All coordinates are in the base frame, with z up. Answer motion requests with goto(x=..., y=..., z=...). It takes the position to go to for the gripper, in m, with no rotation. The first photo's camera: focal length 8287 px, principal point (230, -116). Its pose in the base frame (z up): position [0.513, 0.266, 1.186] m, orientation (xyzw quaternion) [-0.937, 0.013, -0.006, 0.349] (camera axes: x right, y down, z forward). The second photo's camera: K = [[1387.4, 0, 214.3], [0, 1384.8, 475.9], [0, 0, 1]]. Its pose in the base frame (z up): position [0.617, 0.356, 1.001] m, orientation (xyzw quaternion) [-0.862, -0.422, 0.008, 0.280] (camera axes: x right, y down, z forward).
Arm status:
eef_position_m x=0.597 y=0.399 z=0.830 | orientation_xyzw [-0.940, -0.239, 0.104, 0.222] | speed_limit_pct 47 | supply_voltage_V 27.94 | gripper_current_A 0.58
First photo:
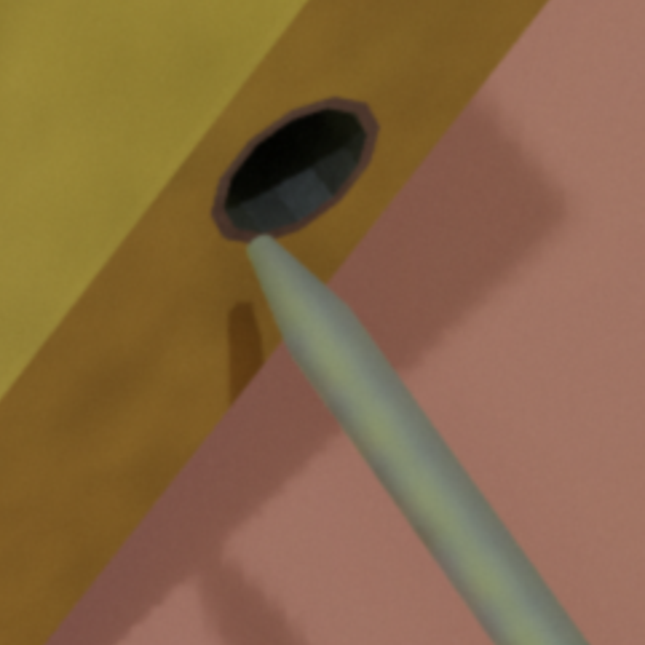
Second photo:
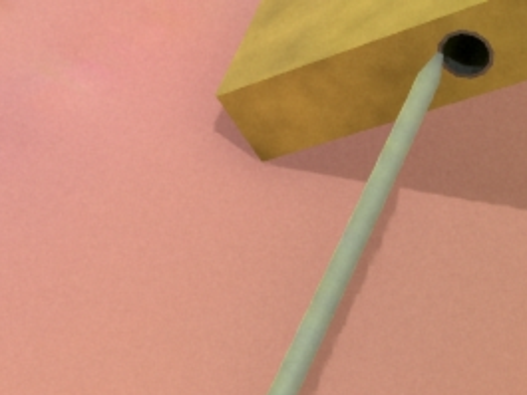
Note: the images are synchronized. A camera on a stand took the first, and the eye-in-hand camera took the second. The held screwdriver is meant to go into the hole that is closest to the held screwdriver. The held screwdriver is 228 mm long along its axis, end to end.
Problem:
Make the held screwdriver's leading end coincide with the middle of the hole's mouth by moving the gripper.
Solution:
goto(x=0.599, y=0.404, z=0.830)
